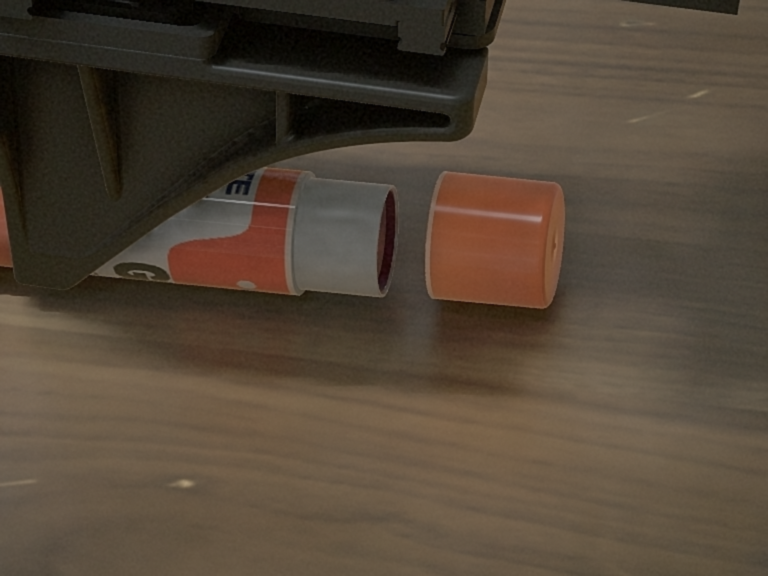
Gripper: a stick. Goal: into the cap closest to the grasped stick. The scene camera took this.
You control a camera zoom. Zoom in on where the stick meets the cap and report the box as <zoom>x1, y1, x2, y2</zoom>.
<zoom>60, 50, 500, 490</zoom>
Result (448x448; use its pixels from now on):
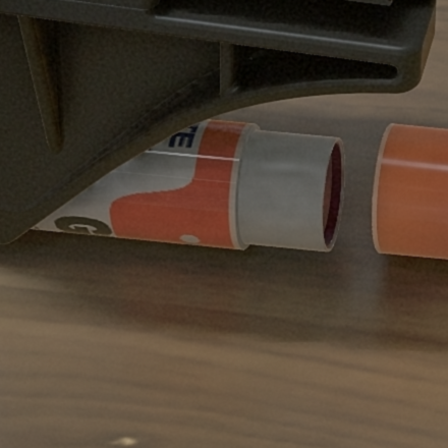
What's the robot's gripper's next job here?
Move the stick 2.4 mm toward the top of the picture and 4.2 mm to the far side. Then slide it straight in.
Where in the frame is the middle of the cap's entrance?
(385, 188)
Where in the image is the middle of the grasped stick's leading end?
(334, 194)
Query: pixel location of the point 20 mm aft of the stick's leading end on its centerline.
(240, 186)
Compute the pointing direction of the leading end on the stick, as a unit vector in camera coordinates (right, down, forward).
[0.98, 0.10, -0.18]
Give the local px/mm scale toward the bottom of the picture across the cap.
4.8
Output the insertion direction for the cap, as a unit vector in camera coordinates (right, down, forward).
[0.97, 0.10, -0.20]
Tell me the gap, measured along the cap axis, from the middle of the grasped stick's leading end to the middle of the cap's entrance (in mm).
9.9
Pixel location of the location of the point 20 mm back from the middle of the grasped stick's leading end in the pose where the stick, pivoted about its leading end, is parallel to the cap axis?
(241, 185)
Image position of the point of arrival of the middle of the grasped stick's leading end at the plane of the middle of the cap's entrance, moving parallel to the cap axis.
(380, 199)
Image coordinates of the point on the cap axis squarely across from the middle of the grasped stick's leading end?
(339, 183)
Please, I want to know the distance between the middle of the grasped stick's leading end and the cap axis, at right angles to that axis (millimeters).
4.8
